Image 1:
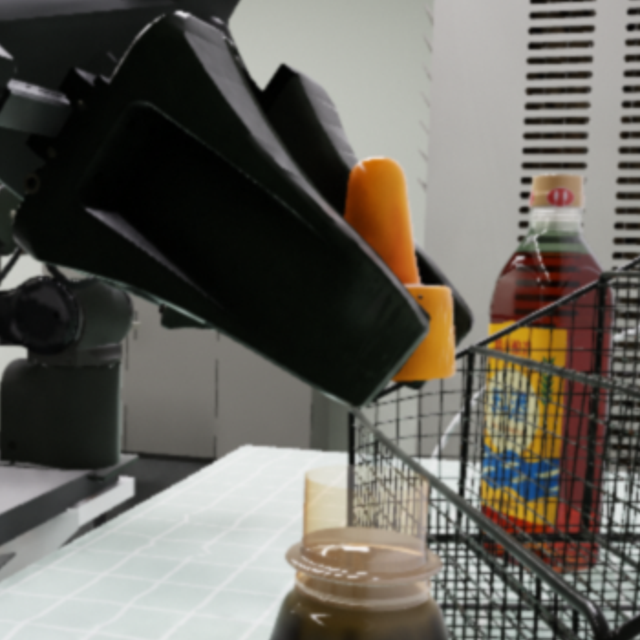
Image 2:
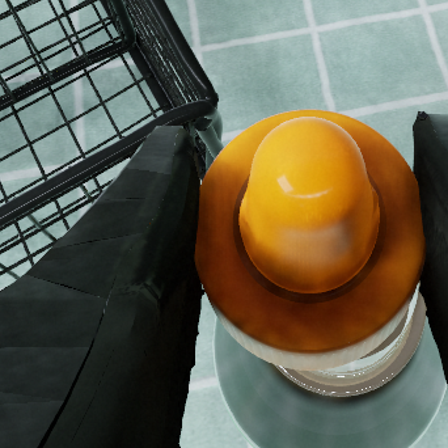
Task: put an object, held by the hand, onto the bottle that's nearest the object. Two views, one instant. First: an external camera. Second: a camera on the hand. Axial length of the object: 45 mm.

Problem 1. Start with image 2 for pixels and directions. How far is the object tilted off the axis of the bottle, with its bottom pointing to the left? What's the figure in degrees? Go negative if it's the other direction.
0
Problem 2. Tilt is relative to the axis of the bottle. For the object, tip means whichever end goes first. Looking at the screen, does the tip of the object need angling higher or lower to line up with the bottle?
Lower
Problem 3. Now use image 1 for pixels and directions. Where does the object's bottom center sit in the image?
[378, 375]
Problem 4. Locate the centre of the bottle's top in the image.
[363, 543]
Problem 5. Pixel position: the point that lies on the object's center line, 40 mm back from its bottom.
[377, 180]
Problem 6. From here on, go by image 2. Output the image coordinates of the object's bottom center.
[310, 248]
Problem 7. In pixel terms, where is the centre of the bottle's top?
[339, 292]
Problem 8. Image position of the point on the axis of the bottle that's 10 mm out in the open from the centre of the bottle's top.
[341, 281]
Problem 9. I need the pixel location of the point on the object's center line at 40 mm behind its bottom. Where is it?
[308, 172]
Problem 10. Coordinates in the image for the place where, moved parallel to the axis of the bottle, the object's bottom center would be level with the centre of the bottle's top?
[309, 294]
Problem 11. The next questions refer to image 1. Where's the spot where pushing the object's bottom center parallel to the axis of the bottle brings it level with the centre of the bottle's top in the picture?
[371, 537]
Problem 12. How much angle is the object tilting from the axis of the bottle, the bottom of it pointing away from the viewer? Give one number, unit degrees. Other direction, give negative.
-1
